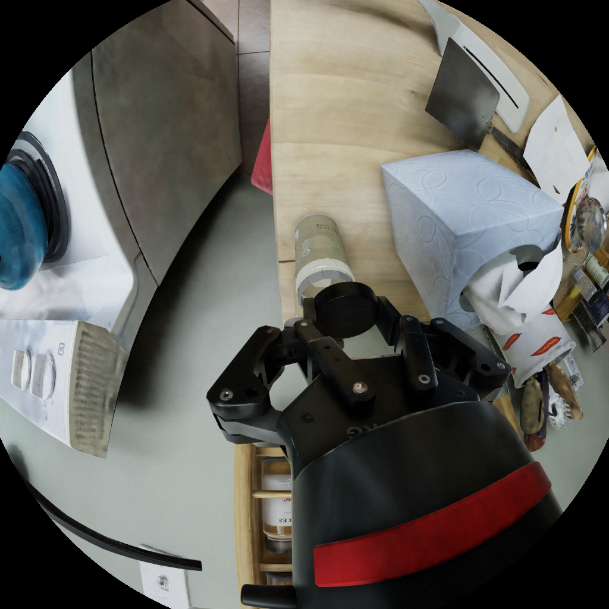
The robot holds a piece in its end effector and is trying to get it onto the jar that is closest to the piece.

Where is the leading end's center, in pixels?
(344,306)

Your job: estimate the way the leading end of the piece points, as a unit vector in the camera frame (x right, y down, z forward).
[-0.06, -0.73, 0.68]

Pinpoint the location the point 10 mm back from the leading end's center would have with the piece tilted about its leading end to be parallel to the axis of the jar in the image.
(346,316)

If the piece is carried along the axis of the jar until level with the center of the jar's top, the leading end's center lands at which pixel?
(342,300)

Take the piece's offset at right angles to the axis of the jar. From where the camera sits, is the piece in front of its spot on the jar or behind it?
behind

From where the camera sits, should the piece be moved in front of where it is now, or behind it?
in front

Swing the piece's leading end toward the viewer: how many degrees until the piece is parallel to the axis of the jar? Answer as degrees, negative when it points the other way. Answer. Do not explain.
1
